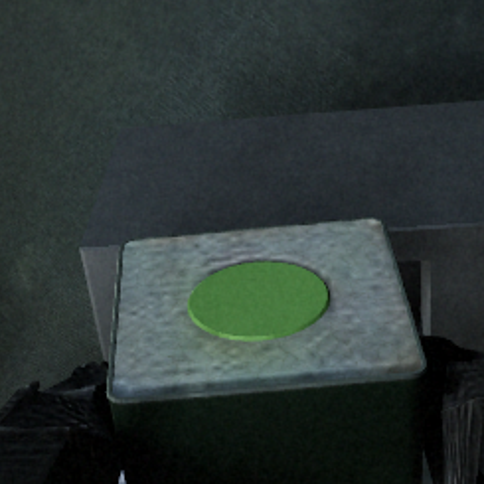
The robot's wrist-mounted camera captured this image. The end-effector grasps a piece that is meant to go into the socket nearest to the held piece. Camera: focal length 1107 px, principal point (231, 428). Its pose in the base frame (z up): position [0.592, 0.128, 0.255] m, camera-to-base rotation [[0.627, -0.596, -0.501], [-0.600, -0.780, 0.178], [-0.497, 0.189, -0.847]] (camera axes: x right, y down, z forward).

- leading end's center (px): (256, 291)
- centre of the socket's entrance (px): (311, 328)
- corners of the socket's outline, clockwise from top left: (186, 273), (430, 259), (430, 380), (204, 391)
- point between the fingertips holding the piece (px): (263, 371)
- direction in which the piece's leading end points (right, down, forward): [-0.04, -0.63, 0.78]
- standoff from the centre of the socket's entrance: 16.8 mm
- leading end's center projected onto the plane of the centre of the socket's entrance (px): (261, 236)
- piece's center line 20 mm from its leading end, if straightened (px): (248, 370)
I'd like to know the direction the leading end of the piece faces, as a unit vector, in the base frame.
[-0.04, 0.65, -0.76]
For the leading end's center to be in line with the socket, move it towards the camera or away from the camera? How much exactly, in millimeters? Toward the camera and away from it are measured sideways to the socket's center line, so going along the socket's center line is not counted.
17.1 mm away
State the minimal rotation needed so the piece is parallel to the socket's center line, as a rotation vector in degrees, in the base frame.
[-5, -3, -2]
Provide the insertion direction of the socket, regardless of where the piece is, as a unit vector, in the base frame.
[0.02, 0.59, -0.81]
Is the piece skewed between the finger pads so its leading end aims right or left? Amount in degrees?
0.4° right
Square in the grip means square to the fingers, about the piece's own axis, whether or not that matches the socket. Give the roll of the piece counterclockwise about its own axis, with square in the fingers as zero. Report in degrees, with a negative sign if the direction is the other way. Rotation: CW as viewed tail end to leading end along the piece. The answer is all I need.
+3.1
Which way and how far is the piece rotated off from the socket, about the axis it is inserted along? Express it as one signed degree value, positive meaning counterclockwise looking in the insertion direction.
-1.5°
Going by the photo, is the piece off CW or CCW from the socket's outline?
It's off 1.5° CW.
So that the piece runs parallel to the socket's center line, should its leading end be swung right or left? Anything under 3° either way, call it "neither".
right
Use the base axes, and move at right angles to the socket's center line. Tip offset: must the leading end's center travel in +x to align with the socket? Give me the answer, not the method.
no
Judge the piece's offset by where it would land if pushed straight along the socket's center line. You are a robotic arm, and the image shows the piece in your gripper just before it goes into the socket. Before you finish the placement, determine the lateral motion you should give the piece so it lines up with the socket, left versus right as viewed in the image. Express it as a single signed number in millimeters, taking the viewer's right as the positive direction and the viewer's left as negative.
+9.0 mm
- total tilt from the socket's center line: 5.9°
